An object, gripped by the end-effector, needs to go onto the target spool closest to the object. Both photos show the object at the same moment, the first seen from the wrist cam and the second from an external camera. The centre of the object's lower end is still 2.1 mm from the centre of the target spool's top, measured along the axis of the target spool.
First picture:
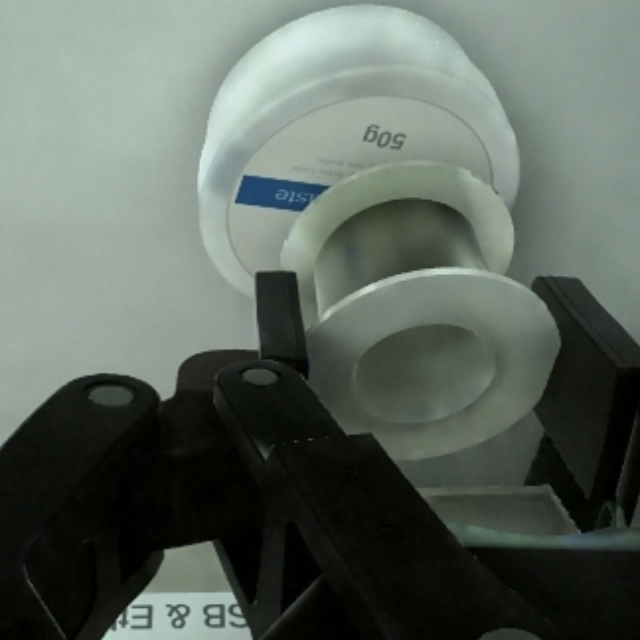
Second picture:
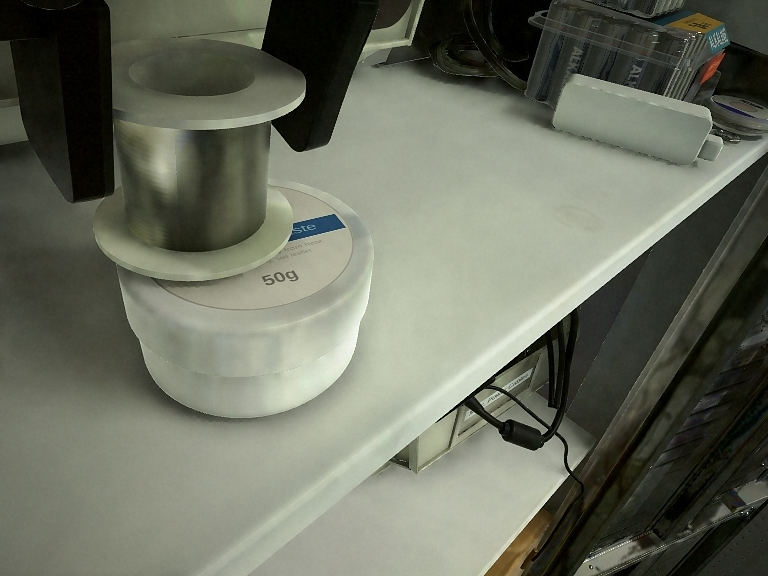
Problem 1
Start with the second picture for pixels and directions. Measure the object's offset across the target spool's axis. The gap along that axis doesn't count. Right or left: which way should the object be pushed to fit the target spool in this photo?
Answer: It should be pushed to the right.

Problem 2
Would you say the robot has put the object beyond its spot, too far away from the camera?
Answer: Yes

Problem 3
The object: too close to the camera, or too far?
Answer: Too far

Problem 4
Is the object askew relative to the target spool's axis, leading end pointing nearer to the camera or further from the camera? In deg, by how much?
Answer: 0 degrees

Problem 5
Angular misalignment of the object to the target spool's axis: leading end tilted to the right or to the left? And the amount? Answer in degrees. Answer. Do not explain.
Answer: 0 degrees
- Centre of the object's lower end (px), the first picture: (393, 257)
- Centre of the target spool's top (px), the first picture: (357, 209)
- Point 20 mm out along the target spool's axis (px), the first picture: (371, 277)
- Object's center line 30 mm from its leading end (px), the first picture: (419, 368)
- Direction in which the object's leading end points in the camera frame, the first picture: [0.02, -0.67, 0.74]
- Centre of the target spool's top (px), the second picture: (252, 238)
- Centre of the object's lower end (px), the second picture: (198, 219)
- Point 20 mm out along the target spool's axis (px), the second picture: (252, 156)
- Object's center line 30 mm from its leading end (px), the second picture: (190, 86)
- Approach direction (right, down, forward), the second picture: [-0.14, 0.78, 0.62]
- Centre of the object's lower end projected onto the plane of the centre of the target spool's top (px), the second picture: (198, 227)
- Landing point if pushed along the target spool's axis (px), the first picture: (392, 251)
